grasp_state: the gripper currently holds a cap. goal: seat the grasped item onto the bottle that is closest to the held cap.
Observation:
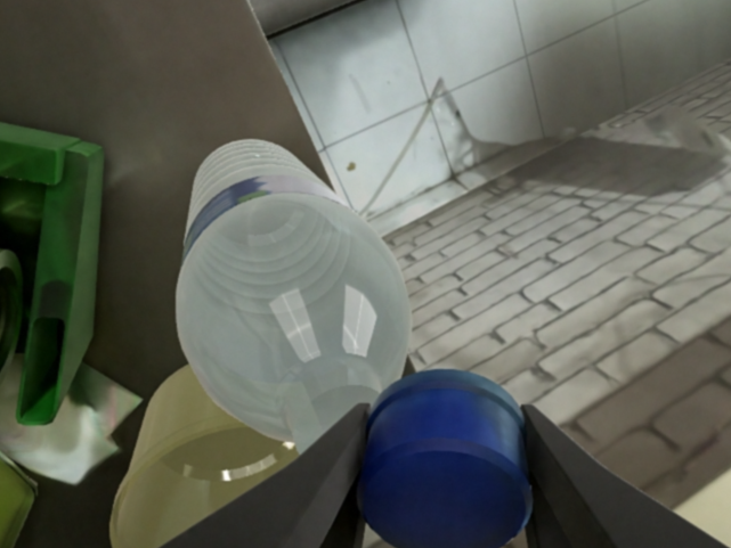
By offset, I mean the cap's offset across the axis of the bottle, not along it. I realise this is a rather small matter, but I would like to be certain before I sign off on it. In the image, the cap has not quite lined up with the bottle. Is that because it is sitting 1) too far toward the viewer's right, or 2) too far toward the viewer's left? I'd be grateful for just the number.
1
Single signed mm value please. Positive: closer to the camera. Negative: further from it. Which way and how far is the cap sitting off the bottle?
4.5
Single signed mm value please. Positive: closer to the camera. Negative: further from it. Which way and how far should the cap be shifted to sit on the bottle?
-4.5
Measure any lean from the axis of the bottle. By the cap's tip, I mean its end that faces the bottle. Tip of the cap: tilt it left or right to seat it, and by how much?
Left by 25°
